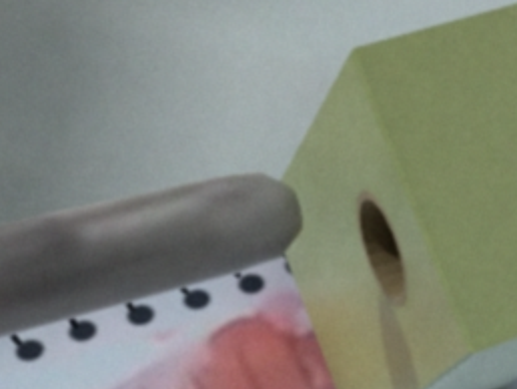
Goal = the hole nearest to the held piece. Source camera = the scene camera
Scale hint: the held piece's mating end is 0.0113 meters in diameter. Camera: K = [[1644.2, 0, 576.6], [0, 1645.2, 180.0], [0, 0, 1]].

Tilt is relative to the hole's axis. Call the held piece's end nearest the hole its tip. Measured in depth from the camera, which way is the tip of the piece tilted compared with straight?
Away from the camera

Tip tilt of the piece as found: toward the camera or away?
As found, the tip is tilted 3° away from the camera.

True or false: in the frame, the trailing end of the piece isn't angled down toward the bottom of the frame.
True

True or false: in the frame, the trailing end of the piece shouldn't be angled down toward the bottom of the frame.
False

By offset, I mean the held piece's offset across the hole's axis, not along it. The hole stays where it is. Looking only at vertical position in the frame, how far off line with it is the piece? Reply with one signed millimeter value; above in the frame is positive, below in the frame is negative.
+7.6 mm

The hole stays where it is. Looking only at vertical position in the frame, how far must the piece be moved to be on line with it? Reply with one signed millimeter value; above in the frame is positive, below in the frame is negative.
-7.6 mm
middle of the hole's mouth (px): [381, 249]
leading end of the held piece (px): [297, 207]
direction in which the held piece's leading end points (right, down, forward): [0.86, -0.22, 0.46]
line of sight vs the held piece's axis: 72 degrees
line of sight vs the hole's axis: 73 degrees
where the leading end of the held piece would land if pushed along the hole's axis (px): [357, 188]
